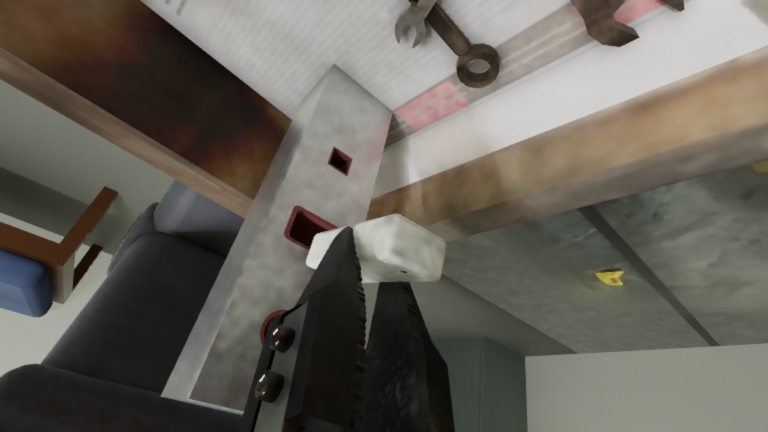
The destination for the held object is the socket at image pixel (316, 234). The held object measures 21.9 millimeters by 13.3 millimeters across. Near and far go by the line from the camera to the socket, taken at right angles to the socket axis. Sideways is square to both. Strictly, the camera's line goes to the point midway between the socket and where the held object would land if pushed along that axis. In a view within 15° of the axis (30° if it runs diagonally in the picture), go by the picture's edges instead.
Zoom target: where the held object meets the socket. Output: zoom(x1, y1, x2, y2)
zoom(180, 140, 450, 410)
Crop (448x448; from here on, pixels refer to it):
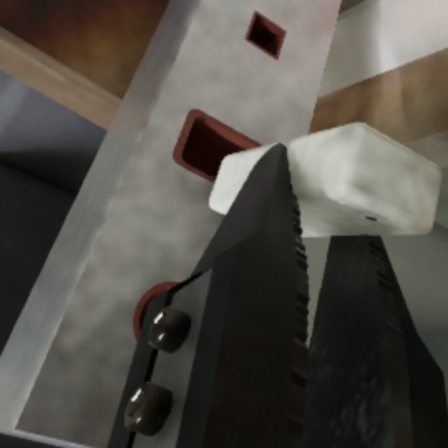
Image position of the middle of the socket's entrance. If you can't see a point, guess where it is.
[225, 156]
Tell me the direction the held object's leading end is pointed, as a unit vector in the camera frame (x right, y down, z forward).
[-0.62, 0.16, 0.77]
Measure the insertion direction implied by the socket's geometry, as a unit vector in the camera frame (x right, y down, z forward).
[-0.63, 0.33, 0.70]
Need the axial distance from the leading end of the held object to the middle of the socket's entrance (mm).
21
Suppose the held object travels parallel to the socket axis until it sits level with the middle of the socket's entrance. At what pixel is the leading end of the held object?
[209, 217]
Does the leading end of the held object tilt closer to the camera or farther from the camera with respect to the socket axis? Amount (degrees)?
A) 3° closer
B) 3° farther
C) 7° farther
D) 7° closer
C
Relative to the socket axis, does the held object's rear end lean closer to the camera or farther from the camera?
closer
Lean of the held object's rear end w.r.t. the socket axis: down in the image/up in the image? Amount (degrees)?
8° down
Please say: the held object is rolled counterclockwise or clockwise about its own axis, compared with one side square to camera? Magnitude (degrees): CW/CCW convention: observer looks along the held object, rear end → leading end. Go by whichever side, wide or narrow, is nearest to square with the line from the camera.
27° clockwise
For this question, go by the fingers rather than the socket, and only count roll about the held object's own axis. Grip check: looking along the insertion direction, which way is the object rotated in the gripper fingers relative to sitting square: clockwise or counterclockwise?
Counterclockwise
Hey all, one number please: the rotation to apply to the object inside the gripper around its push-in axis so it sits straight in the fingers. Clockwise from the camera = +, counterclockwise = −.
10°
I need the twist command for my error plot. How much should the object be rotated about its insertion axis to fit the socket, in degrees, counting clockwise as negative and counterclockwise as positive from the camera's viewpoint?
-4°
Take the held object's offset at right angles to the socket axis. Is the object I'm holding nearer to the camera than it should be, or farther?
It's nearer than it should be.
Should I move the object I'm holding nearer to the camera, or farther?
I should move it farther.
